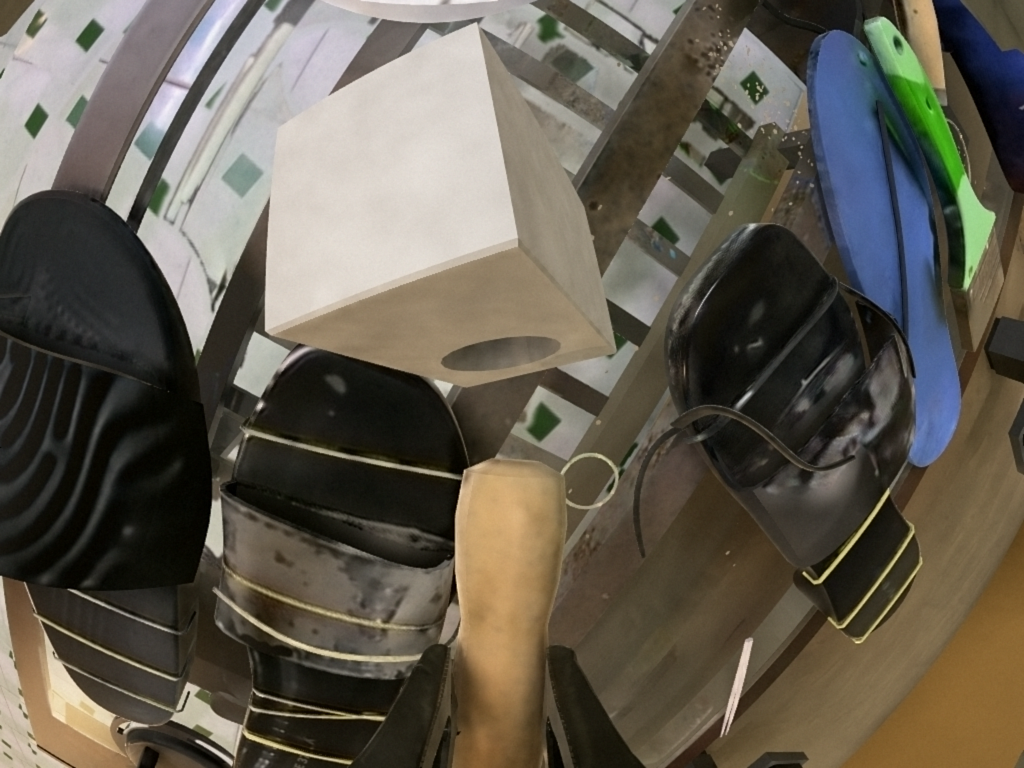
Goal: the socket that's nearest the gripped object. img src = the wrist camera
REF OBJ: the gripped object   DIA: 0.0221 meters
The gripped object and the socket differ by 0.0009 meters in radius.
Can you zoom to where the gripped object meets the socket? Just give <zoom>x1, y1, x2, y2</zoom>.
<zoom>200, 188, 780, 768</zoom>
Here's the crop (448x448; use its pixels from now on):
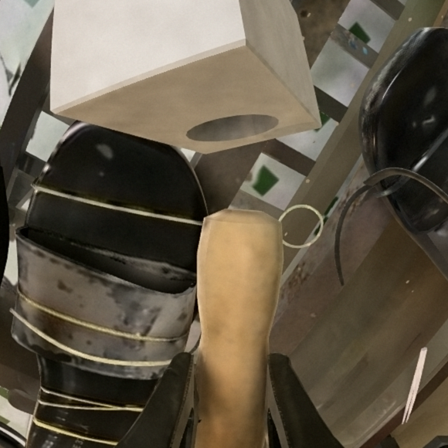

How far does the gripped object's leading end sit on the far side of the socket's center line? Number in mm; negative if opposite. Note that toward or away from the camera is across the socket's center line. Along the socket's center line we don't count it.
4

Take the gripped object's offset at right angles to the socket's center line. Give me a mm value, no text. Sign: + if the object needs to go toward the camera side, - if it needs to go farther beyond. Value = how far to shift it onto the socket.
4

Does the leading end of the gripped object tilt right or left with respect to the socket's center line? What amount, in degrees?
Right, 12°

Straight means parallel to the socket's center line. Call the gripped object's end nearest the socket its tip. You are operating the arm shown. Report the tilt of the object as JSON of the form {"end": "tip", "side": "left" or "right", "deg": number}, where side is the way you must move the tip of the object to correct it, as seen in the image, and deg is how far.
{"end": "tip", "side": "left", "deg": 12}

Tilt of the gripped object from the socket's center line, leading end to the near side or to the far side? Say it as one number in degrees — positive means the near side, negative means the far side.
5

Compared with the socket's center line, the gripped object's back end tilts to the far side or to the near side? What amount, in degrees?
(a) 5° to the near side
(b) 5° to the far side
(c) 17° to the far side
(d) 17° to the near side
b

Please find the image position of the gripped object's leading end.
[243, 210]

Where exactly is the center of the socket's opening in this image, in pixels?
[232, 129]

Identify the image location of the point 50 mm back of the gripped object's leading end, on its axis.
[231, 384]

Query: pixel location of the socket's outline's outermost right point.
[279, 122]

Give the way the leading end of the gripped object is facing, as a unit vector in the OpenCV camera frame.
[0.06, -0.99, 0.10]

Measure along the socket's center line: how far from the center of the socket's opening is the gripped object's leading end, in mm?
21 mm

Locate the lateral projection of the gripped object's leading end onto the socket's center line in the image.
[244, 209]
